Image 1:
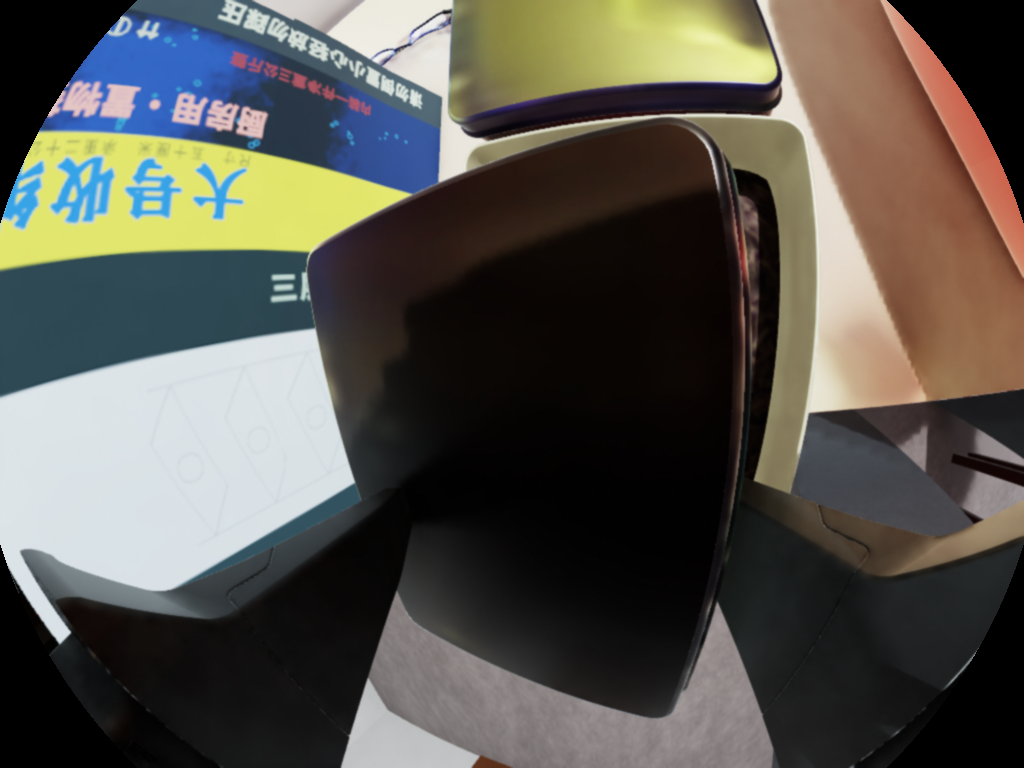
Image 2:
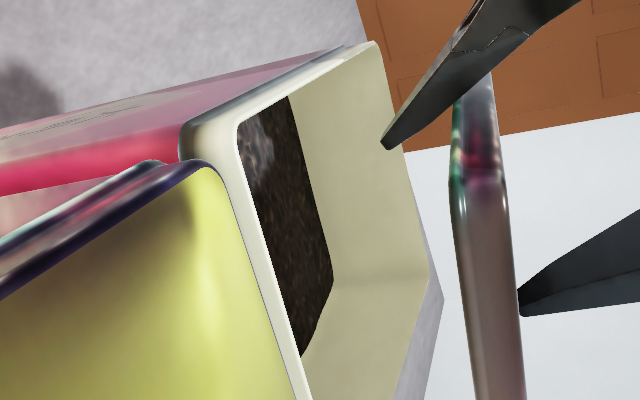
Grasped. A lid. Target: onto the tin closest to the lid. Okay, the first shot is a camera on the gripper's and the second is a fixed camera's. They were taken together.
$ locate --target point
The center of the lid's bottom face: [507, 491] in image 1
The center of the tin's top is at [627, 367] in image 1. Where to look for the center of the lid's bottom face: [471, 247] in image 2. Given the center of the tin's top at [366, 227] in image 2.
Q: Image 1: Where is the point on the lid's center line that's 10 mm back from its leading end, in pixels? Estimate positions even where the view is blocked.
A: [480, 515]
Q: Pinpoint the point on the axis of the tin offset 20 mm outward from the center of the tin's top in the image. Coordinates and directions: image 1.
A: [607, 385]
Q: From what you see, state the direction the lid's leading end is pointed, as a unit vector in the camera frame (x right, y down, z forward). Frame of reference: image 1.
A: [0.53, -0.28, 0.80]
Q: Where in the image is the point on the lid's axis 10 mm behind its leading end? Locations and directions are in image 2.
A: [505, 244]
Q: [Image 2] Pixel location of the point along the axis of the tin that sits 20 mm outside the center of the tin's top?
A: [439, 218]
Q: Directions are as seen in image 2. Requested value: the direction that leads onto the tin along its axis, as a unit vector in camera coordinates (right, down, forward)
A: [-0.92, 0.14, 0.36]
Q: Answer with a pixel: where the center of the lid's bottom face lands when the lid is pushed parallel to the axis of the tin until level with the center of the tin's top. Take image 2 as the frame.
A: [399, 255]
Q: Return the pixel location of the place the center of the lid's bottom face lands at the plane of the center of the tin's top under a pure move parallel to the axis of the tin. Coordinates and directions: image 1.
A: [547, 453]
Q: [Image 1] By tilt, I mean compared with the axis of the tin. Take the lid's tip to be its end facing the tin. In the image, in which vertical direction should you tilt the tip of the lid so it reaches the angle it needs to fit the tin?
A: Down
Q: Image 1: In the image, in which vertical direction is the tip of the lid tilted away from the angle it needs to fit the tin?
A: Up
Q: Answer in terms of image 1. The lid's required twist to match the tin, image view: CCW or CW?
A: CW
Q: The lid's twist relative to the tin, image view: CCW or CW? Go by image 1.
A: CCW
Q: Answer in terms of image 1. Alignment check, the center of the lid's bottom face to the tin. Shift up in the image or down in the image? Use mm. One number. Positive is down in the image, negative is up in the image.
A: -25.5
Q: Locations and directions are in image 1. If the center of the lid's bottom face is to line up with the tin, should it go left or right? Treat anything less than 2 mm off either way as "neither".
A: right
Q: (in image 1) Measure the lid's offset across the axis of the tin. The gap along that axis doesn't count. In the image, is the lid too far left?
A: Yes
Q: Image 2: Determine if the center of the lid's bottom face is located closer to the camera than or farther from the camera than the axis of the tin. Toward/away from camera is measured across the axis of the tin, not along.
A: farther
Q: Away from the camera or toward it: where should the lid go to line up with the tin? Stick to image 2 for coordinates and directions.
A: Toward it
